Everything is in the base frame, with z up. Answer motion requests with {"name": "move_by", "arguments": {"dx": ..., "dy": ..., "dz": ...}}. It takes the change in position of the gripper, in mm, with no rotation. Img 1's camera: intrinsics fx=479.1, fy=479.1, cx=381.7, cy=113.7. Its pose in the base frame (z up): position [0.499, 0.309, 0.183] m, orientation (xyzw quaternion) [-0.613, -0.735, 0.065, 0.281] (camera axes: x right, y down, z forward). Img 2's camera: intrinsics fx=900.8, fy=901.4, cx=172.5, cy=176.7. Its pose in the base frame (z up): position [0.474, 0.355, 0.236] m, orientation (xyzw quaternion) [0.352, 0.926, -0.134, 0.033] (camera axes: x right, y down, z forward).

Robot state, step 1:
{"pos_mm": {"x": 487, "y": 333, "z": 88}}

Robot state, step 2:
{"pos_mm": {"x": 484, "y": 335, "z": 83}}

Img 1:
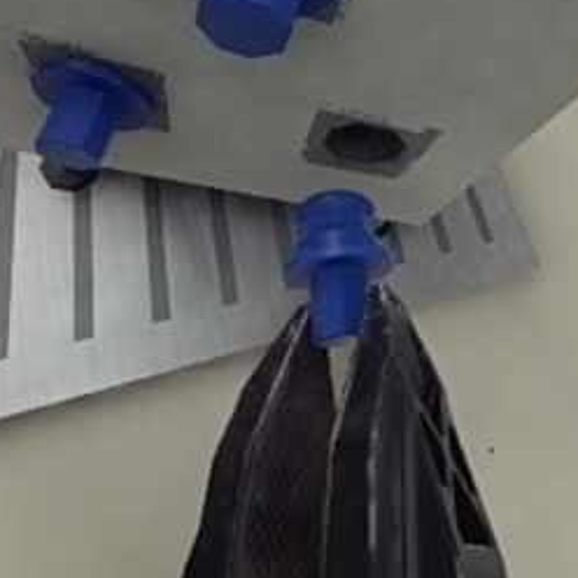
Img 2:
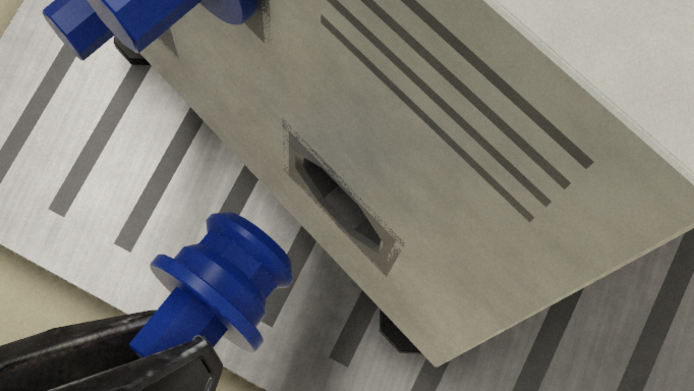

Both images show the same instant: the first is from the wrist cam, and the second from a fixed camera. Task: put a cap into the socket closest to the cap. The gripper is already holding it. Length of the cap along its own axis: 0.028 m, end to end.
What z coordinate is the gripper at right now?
83 mm
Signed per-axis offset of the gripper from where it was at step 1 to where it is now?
{"x": -3, "y": 2, "z": -5}
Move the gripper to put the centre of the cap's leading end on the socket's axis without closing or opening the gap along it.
{"name": "move_by", "arguments": {"dx": 0, "dy": 5, "dz": 3}}
